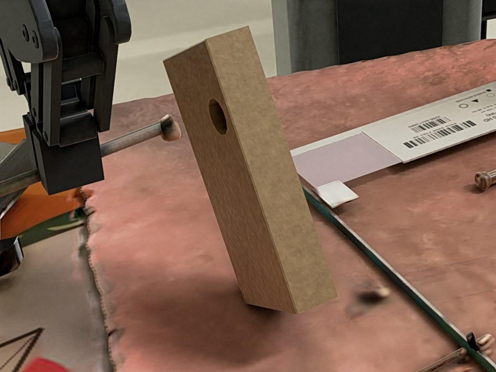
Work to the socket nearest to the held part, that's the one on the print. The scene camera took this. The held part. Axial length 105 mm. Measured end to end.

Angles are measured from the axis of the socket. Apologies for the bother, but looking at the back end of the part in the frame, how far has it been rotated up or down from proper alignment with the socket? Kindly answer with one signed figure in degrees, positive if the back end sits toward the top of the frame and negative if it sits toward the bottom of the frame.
-2°

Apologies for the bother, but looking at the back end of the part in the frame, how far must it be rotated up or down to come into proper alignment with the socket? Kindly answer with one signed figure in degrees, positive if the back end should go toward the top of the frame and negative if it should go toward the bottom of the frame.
+2°

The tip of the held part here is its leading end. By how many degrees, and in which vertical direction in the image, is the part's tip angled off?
2° up

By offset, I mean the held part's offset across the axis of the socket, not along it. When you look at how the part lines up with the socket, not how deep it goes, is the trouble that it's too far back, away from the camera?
No

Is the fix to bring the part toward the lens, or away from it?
Away from the lens, 7.5 mm.

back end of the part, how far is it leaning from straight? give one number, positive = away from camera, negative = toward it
+4°

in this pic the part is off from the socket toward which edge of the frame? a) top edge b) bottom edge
a
